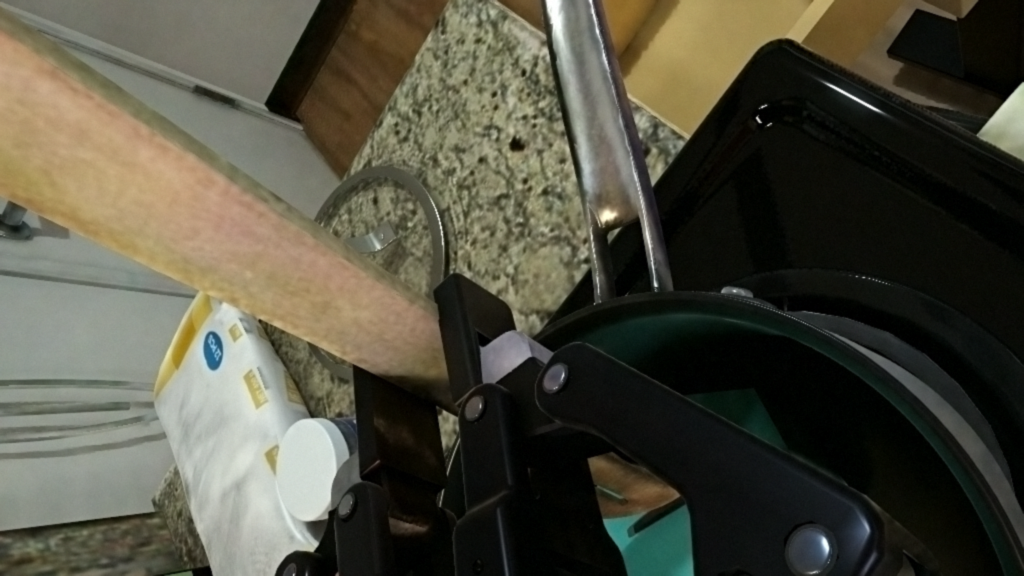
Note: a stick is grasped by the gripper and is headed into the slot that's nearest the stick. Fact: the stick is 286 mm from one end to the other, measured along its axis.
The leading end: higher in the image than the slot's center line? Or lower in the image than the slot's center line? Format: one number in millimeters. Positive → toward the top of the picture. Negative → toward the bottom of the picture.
-0.1
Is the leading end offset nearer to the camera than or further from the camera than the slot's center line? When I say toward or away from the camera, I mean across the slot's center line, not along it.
nearer
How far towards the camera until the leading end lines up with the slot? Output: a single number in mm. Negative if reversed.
-1.6
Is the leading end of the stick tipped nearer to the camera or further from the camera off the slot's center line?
further
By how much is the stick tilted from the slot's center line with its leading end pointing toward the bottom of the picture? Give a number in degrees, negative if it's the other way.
-1
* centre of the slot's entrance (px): [688, 493]
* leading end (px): [683, 491]
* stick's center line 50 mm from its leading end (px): [608, 450]
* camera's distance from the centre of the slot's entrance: 26.3 cm
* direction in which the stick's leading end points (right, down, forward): [0.64, 0.45, 0.62]
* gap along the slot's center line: 5.1 mm
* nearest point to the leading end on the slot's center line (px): [680, 489]
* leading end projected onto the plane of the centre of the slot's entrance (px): [691, 495]
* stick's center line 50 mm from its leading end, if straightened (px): [597, 442]
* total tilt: 6 deg
